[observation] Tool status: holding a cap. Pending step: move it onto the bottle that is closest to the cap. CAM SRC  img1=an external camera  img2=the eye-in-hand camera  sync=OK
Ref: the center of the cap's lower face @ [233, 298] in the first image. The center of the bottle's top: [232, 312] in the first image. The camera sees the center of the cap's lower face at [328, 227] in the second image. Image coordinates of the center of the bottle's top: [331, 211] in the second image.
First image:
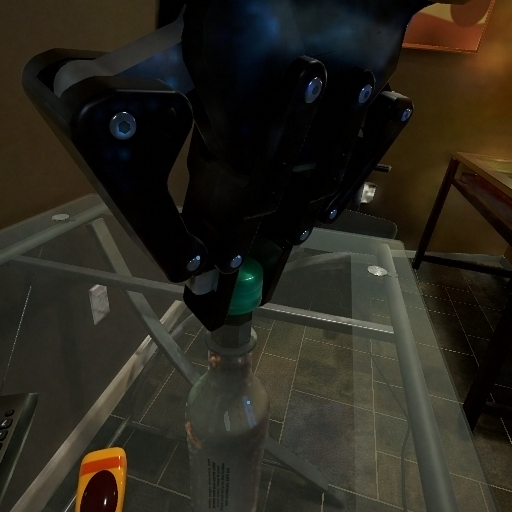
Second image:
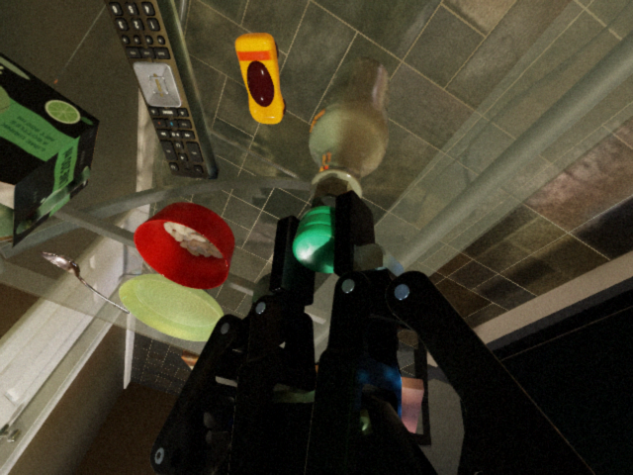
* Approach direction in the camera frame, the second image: [0.18, -0.69, 0.71]
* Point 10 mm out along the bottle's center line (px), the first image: [233, 295]
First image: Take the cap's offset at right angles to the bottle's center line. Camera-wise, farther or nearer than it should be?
Nearer
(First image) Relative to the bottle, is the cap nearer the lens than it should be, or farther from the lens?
Nearer
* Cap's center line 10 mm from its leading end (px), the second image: [324, 243]
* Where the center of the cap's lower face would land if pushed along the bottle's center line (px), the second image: [331, 214]
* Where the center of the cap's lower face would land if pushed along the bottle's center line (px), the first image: [232, 315]
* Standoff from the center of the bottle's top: 9.7 mm
